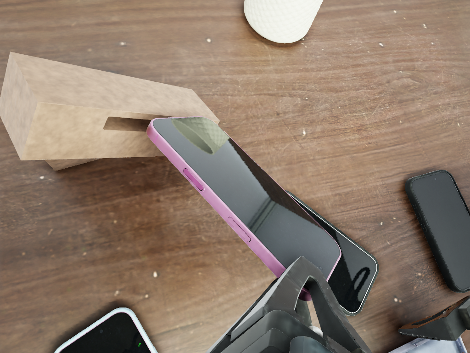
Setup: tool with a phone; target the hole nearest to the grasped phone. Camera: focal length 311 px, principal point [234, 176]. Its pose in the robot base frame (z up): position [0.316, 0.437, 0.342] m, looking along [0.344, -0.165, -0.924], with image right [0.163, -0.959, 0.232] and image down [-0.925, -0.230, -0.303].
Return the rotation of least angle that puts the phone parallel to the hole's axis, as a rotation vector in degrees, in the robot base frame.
[-5, 3, -7]
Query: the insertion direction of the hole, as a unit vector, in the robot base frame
[0.69, 0.67, -0.27]
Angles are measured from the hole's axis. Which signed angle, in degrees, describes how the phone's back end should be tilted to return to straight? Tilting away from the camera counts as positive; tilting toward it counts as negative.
-7°
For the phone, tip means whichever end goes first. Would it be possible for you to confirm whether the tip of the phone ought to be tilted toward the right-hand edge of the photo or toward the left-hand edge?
It ought to be tilted toward the right-hand edge.
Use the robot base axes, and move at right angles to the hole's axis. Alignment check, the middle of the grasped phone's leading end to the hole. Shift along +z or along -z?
-z
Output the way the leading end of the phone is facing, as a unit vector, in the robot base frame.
[0.62, 0.77, -0.18]
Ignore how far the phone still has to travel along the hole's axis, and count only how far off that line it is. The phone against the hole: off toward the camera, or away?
toward the camera
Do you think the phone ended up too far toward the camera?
Yes
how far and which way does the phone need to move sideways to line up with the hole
17.9 mm left
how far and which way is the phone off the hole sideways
17.9 mm right
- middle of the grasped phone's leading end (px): [177, 120]
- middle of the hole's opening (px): [151, 126]
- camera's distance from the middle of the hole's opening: 24.8 cm
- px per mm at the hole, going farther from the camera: 0.9
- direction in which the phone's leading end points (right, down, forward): [-0.68, -0.69, 0.25]
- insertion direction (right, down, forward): [-0.59, -0.71, 0.38]
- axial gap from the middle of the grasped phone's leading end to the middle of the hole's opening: 13.3 mm
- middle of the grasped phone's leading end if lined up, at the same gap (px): [160, 137]
